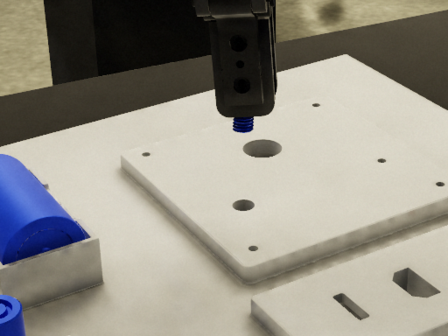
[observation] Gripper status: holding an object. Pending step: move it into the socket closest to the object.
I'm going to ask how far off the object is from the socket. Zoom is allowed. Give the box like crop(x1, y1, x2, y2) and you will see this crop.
crop(150, 110, 300, 260)
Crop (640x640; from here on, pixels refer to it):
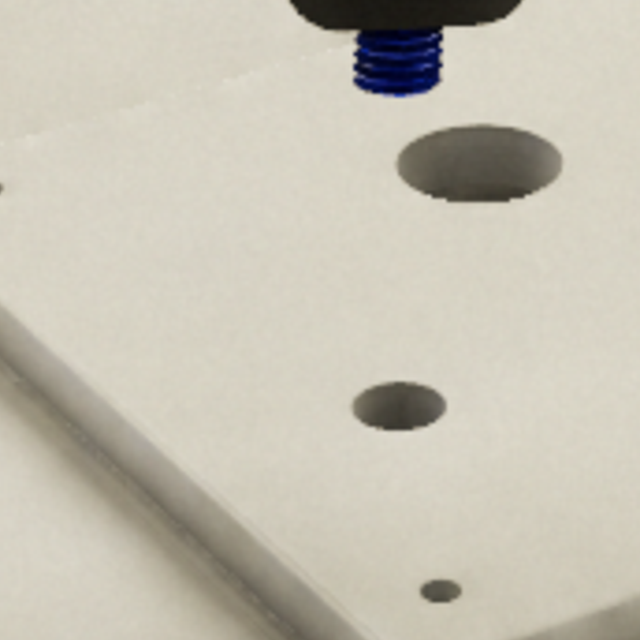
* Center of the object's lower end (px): (396, 82)
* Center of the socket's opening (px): (399, 405)
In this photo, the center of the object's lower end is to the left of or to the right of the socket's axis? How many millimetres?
Right, 0.5 mm
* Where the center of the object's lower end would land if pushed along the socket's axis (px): (403, 400)
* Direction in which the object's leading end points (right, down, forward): [-0.04, 0.93, 0.37]
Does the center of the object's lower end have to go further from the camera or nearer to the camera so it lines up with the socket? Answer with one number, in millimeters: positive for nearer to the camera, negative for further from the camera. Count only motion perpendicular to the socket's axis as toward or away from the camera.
+0.9
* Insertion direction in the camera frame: [0.03, 0.88, 0.48]
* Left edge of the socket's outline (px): (351, 406)
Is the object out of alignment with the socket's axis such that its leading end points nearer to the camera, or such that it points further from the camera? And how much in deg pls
Nearer, 7 degrees
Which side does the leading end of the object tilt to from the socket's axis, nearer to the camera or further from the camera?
Nearer
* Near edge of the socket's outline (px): (399, 430)
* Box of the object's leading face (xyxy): [351, 67, 441, 98]
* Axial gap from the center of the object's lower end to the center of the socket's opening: 33.7 mm
